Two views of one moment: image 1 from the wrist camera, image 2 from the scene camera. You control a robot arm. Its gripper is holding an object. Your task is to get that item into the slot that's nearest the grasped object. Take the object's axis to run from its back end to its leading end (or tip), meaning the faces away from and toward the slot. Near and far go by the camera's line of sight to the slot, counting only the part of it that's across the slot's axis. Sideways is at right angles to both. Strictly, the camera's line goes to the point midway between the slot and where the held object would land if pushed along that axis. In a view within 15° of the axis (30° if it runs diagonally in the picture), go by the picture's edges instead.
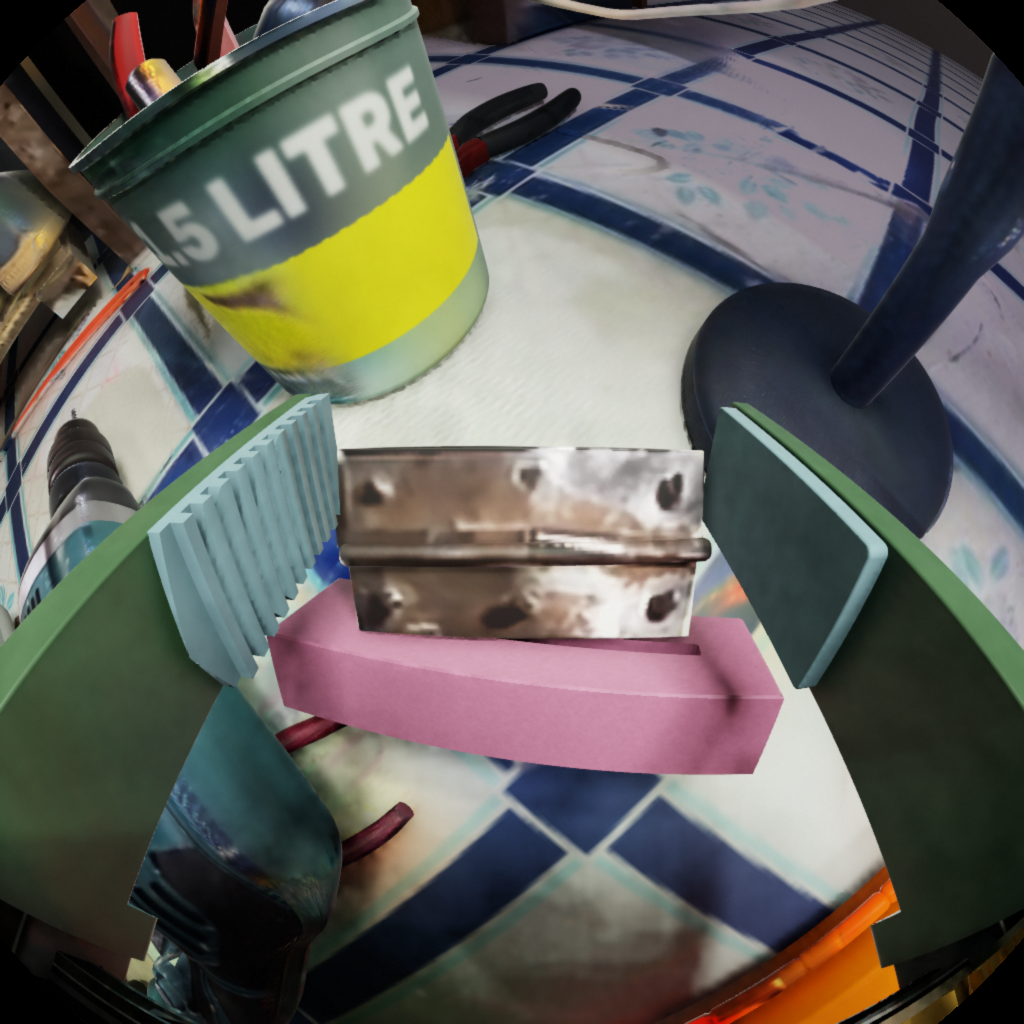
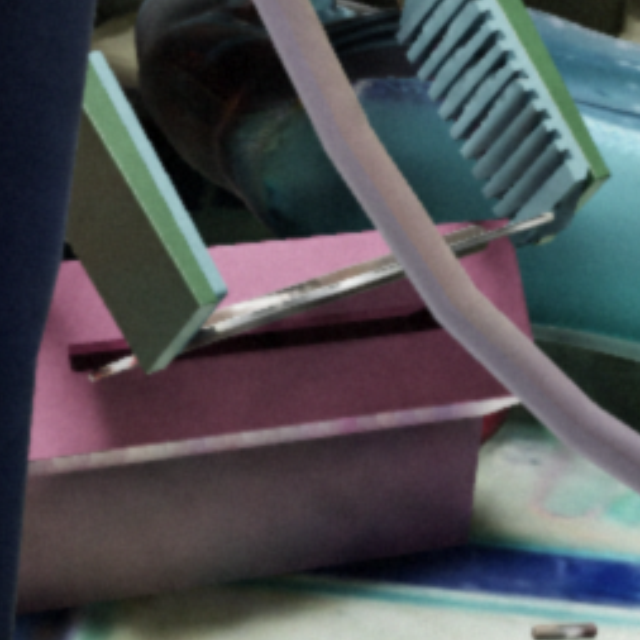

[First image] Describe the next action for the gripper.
Turn the object 10 degrees clockwise, as seen from its back end. Shift the object 2.6 mm away from the camera. Then slide it straight in.
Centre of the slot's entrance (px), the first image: (526, 635)
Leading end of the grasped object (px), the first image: (525, 638)
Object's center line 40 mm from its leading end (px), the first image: (533, 442)
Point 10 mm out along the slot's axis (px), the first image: (528, 593)
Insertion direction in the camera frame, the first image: [-0.03, 0.96, 0.26]
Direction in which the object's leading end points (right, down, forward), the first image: [-0.03, 0.97, 0.25]
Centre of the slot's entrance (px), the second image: (263, 336)
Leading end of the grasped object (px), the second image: (262, 320)
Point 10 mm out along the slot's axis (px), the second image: (291, 324)
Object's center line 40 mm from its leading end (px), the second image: (380, 271)
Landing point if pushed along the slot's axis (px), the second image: (259, 321)
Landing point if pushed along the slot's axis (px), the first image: (525, 642)
